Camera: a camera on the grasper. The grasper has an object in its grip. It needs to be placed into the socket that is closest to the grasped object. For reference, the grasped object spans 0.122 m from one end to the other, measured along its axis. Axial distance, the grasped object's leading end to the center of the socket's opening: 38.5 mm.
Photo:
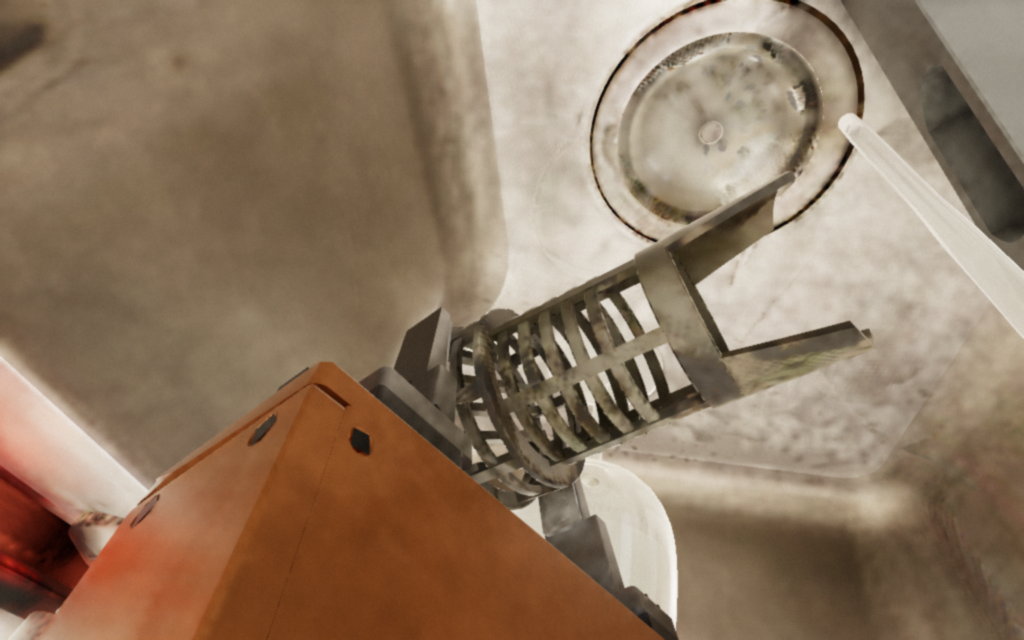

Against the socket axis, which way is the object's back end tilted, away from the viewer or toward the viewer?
toward
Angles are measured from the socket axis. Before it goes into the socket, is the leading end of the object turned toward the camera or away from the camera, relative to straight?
away
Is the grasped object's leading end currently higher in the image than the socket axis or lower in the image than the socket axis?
lower
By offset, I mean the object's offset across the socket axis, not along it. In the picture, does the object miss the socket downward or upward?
It misses downward in the picture.
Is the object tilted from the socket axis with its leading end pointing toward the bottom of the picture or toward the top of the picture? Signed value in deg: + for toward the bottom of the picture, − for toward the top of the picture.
-4
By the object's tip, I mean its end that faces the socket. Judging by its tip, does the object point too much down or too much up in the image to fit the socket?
up
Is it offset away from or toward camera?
Toward
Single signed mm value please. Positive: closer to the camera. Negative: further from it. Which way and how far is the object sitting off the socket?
26.5
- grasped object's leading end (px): (833, 255)
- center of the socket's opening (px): (967, 155)
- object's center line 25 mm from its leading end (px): (740, 298)
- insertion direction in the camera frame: [0.77, -0.35, -0.53]
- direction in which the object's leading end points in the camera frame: [0.81, -0.44, -0.40]
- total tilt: 9°
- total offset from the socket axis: 29.0 mm
